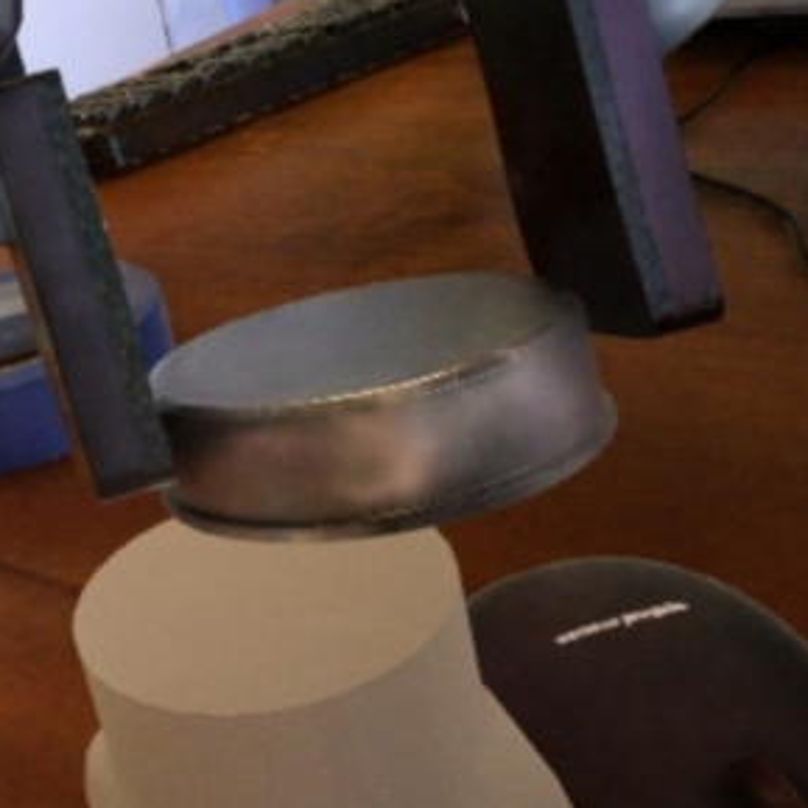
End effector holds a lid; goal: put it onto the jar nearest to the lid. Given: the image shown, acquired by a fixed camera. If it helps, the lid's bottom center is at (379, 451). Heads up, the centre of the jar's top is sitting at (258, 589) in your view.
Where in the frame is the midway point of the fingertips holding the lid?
(384, 422)
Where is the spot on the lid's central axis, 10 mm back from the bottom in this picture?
(357, 354)
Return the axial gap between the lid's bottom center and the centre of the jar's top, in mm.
9 mm
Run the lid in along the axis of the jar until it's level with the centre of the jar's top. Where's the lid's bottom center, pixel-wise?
(394, 529)
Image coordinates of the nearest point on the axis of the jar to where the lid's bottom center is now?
(239, 510)
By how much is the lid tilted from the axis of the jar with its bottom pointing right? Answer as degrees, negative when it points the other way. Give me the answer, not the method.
1
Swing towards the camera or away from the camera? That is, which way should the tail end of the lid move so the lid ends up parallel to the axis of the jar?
towards
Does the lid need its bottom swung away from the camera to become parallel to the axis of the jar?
yes
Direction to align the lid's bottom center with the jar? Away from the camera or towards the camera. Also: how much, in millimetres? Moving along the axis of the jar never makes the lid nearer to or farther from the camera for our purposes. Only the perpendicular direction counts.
towards, 6 mm
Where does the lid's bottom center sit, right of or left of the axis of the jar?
right
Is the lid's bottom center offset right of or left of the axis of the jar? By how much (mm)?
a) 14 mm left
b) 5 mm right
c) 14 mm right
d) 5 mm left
c
